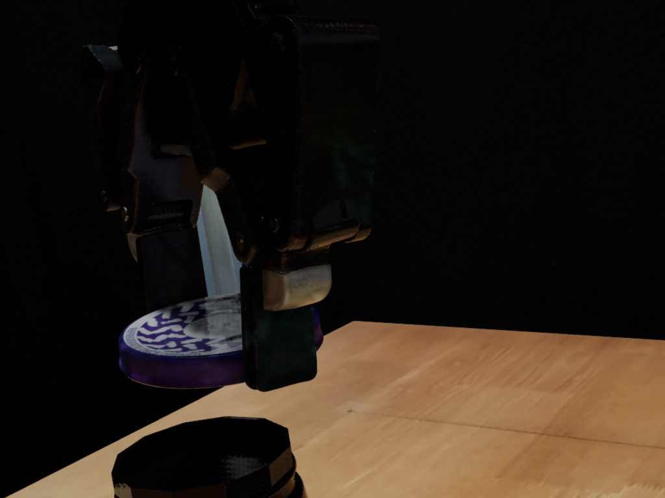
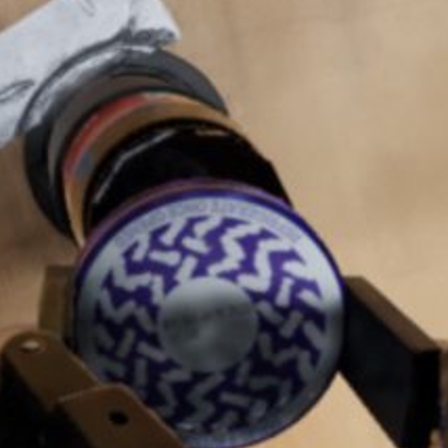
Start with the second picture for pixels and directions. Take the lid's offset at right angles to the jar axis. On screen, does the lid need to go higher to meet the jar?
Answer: Yes

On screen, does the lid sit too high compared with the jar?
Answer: No

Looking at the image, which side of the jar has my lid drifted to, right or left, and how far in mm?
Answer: Left, 5.8 mm

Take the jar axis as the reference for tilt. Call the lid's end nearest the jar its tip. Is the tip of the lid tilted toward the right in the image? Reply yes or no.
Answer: yes
